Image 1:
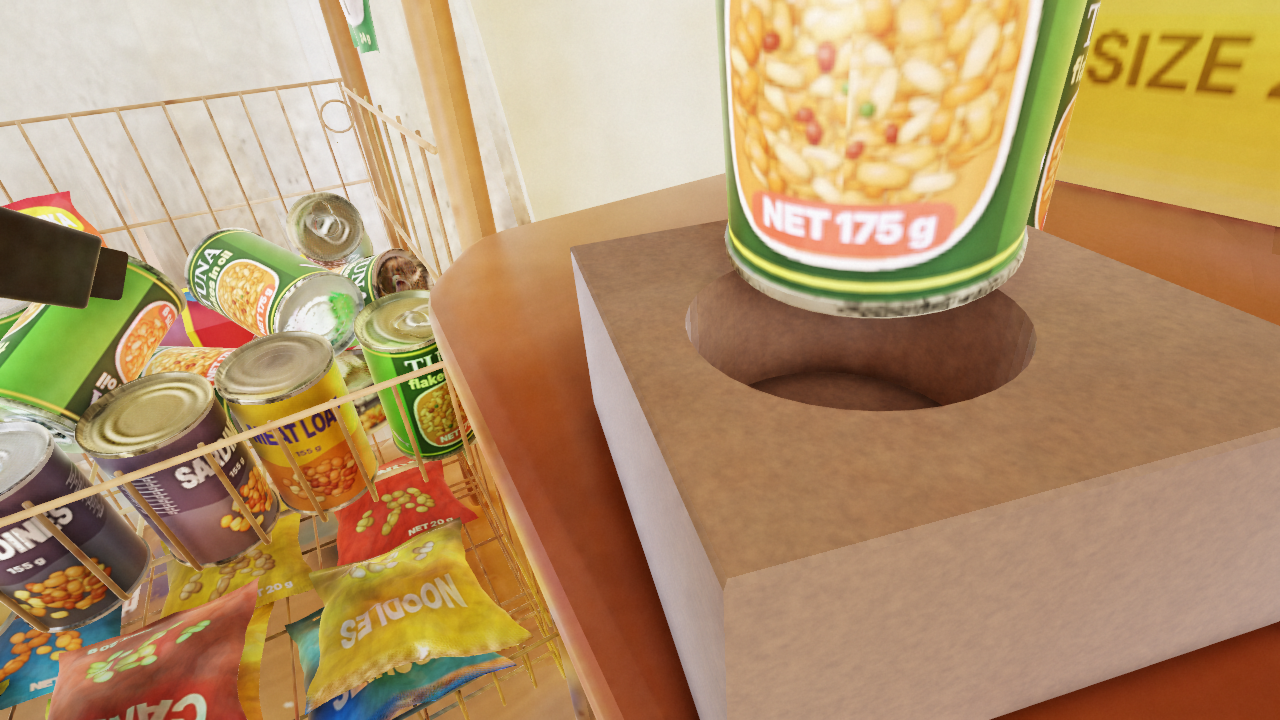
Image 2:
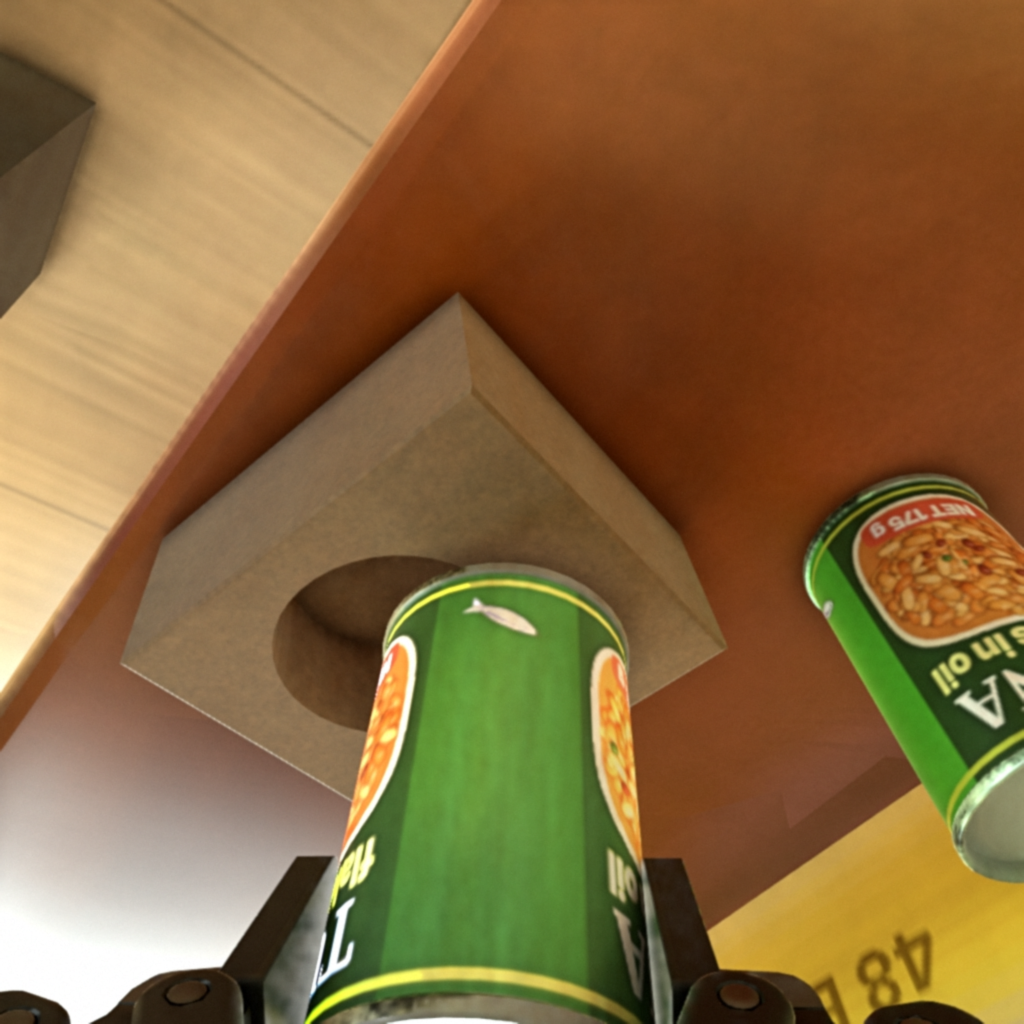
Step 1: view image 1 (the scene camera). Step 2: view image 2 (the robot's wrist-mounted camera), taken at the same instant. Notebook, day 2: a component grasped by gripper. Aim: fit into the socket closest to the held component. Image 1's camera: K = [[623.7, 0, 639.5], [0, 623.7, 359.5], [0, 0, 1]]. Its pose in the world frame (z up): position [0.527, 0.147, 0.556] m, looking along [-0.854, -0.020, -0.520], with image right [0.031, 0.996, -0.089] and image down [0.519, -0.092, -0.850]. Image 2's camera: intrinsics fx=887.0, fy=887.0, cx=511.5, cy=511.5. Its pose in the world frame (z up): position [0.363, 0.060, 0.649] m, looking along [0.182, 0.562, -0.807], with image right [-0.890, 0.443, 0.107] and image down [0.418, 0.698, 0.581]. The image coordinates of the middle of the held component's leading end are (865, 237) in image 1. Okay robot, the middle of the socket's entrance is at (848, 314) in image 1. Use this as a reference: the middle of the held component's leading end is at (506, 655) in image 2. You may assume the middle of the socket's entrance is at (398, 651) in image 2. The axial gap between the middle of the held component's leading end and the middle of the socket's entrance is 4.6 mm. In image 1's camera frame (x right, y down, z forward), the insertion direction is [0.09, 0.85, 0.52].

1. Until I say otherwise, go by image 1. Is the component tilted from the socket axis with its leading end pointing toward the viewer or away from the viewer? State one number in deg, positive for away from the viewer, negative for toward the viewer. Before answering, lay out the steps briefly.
If it were straight, the component would be seen about 69° from end-on
It's seen about 61° from end-on
Its tail end leans 69 - 61 = 8° toward the viewer, so its leading end points away from the viewer
Final answer: 8
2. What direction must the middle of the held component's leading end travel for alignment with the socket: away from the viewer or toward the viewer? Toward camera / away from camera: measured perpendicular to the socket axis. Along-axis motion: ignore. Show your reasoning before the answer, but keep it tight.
Image 1: leading end at (865, 237), socket at (848, 314)
Image 2: leading end at (506, 655), socket at (398, 651)
Let g be the gap along the axis, d the offset away from image 1's camera, and s the offset to the right in image 1
s ≈ 1.6 mm
In image 1 it looks 15.0 mm out along the axis: 0.89 g + 0.46 d = 15.0
In image 2 it looks 23.5 mm across the axis (right is positive): 0.98 d + 0.18 s = 23.5
Solving: g = 4.6 mm, d = 23.7 mm
Final answer: Toward
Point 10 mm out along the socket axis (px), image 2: (398, 684)
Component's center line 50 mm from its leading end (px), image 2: (492, 861)
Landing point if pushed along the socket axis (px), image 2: (503, 640)
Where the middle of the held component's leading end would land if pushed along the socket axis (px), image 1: (862, 259)
